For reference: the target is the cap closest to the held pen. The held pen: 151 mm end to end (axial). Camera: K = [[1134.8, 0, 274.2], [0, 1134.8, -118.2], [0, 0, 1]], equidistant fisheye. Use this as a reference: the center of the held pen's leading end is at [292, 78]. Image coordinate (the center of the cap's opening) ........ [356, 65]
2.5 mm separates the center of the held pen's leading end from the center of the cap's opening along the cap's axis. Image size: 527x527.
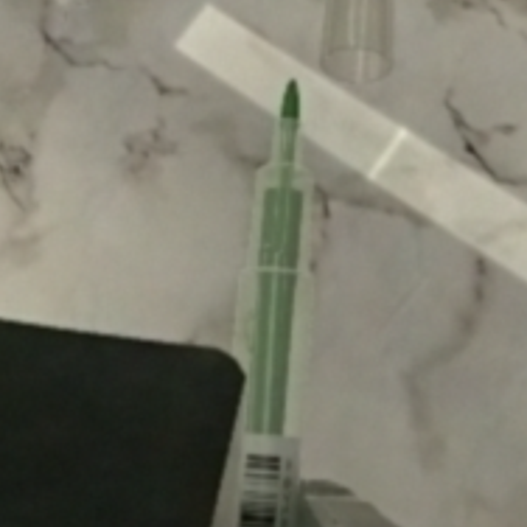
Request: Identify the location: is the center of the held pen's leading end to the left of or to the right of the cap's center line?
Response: left

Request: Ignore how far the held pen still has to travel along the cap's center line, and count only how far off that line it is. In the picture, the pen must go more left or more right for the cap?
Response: More right

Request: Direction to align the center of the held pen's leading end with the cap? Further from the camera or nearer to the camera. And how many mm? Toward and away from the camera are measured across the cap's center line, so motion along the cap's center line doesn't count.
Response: nearer, 0.4 mm

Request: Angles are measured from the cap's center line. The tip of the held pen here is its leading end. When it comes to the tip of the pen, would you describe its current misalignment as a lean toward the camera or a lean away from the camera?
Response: Toward

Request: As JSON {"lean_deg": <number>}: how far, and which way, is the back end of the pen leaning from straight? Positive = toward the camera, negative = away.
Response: {"lean_deg": -11.4}

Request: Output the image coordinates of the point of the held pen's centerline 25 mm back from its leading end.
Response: [278, 258]

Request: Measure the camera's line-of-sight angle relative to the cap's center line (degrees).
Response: 59.9°

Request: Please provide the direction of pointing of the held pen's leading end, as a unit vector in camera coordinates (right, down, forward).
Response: [0.08, -0.88, 0.46]

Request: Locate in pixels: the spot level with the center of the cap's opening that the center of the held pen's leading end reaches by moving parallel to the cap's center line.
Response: [294, 62]

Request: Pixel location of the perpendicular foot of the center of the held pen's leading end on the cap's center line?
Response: [355, 81]
